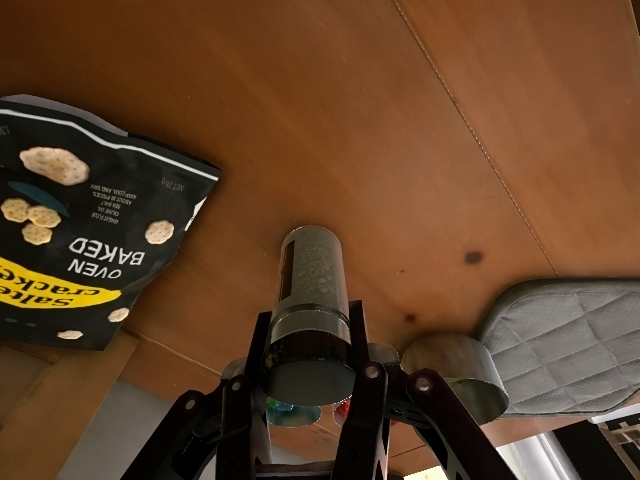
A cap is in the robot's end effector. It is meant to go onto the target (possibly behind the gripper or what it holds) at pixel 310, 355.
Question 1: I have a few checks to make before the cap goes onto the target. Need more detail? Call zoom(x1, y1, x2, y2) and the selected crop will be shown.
zoom(220, 280, 370, 430)
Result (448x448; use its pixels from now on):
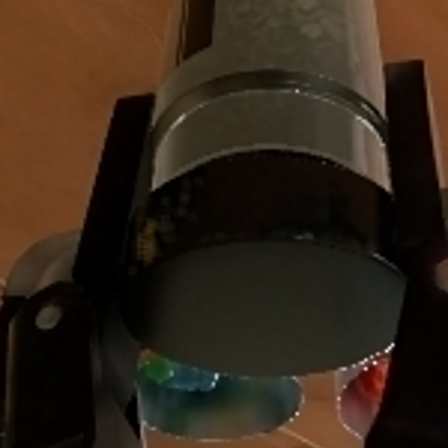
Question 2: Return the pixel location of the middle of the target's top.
(270, 224)
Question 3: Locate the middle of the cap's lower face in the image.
(270, 238)
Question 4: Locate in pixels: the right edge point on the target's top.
(392, 224)
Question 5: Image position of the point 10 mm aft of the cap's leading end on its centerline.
(269, 300)
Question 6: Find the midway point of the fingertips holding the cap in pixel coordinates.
(279, 107)
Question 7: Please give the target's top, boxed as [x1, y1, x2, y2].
[148, 144, 392, 292]
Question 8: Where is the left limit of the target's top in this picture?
(147, 224)
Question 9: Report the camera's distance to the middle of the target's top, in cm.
15.8 cm
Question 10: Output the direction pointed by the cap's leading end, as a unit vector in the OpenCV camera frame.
[-0.02, -0.63, 0.78]
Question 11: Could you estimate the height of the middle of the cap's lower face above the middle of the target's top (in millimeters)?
4.4 mm
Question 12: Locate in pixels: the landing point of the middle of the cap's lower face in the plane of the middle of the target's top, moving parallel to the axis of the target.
(270, 213)
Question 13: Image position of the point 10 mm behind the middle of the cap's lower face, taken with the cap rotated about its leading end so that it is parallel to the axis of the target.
(269, 297)
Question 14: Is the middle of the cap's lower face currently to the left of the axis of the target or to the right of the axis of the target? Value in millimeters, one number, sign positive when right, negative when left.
-0.1
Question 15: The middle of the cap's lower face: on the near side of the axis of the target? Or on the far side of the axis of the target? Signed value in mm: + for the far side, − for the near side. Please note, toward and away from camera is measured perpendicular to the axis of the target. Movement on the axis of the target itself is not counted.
-2.8
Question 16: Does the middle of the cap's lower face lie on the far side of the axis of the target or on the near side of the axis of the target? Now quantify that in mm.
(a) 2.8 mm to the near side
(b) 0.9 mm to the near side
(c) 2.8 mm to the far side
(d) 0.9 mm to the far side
a
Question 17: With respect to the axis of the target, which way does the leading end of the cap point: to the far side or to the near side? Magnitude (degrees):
Near side, 4.4°
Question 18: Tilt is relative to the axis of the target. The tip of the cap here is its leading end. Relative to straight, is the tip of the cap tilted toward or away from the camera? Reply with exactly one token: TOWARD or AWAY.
TOWARD
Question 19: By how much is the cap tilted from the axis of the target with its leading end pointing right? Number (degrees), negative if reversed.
-0.3
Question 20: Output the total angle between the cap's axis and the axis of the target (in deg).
4.4°
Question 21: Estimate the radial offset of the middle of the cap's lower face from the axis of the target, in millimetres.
2.8 mm
